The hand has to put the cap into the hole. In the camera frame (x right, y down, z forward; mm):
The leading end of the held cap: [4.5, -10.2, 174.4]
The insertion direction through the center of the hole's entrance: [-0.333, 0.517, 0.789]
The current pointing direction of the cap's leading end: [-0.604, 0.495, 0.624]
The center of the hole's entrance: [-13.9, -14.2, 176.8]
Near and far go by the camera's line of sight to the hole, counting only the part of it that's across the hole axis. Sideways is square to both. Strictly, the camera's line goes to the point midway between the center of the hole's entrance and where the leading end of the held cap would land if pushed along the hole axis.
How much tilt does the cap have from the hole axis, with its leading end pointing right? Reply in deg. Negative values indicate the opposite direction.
-15
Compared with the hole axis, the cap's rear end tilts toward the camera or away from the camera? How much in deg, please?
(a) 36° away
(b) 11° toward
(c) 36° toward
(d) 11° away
d
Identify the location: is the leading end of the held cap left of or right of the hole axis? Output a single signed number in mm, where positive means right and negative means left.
17.9
